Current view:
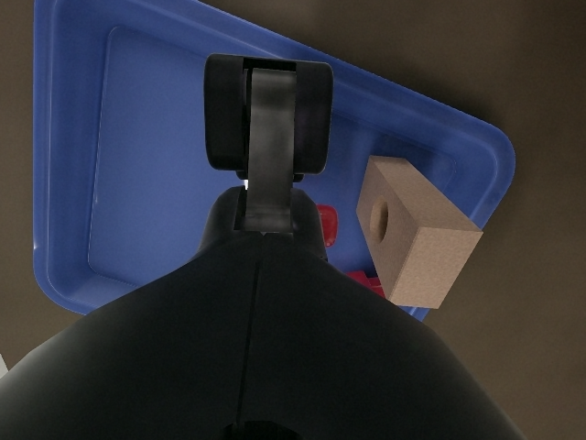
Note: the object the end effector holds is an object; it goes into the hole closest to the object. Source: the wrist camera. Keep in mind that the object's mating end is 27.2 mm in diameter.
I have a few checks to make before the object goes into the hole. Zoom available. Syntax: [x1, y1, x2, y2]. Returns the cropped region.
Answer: [290, 150, 430, 290]
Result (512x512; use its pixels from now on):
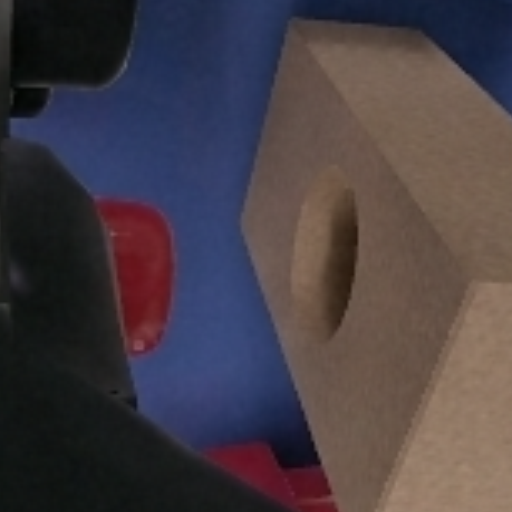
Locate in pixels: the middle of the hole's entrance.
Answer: (321, 256)
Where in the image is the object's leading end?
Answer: (164, 281)
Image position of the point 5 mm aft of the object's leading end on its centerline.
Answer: (135, 279)
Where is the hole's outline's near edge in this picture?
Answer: (356, 257)
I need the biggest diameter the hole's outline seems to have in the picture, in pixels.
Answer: 181 px
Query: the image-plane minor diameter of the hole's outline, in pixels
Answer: 63 px
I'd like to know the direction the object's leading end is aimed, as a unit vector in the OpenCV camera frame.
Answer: [1.00, 0.07, 0.03]
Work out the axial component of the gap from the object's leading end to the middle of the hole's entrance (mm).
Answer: 28 mm
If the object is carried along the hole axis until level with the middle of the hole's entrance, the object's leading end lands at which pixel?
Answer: (326, 295)
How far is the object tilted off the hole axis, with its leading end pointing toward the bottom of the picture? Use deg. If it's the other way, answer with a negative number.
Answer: -1
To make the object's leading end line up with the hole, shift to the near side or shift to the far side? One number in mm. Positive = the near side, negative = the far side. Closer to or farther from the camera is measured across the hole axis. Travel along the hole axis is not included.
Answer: -4
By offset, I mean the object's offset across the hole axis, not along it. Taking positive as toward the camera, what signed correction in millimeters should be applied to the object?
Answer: -4 mm
